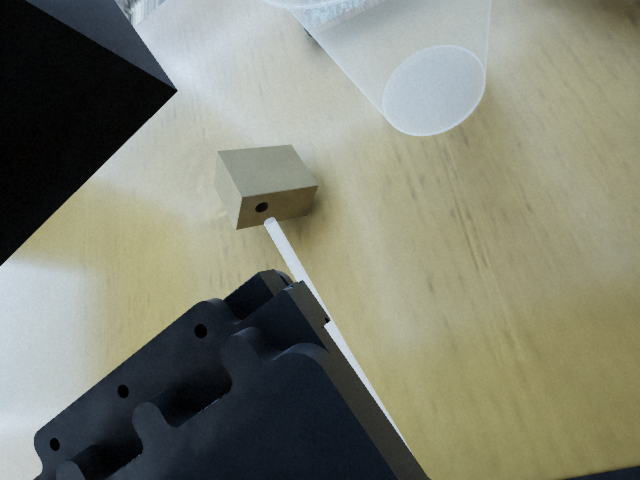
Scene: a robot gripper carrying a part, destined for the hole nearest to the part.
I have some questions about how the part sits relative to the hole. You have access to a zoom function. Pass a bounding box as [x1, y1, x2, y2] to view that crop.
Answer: [180, 170, 300, 290]
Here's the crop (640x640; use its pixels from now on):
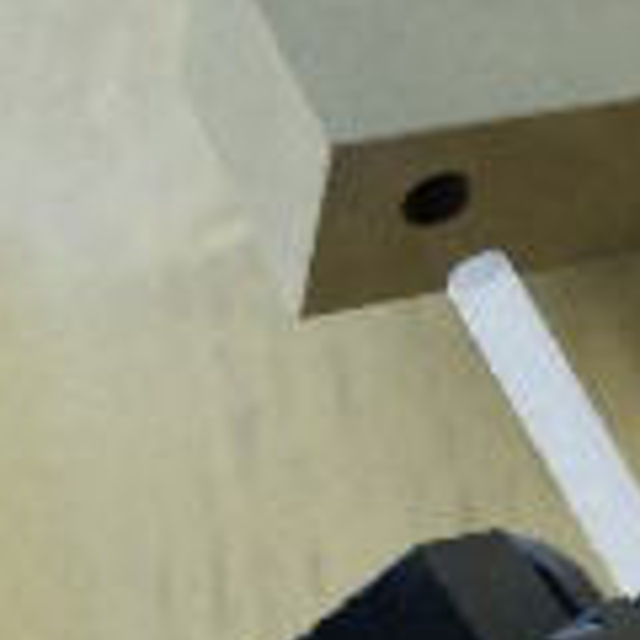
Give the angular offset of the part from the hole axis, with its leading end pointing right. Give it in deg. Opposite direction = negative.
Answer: -1
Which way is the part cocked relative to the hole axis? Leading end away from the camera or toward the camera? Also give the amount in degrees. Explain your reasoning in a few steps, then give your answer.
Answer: Leading end at [477, 273]
30 mm back along its center line: [616, 515]
If it were straight, that would be at [607, 508]
The difference has a component of 10.9 px away from the camera
At about 4.81 px/mm, that's 10.9 / 4.81 = 2.3 mm
Its back end leans asin(2.3 / 30) = 4° that way, so its leading end points toward the camera
Final answer: Toward, 4 degrees
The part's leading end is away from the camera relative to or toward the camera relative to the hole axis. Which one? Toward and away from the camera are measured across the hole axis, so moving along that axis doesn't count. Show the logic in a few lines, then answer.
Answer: Leading end at [477, 273], hole at [437, 199]
Gap along the axis ≈ 14.2 mm
Pushed straight in, it lands at [421, 173]
Its miss has a component of 30.4 px toward the camera
Scale that way ≈ 5.85 px/mm
Offset = 30.4 / 5.85 = 5.2 mm
Final answer: Toward
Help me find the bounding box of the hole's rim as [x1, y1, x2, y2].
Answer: [401, 172, 472, 226]
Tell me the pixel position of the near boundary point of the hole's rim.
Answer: [425, 179]
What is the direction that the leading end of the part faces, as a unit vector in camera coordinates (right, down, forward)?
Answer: [-0.49, -0.77, 0.40]
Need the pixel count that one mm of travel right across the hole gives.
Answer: 9.5
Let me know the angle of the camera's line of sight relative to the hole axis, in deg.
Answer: 53 degrees
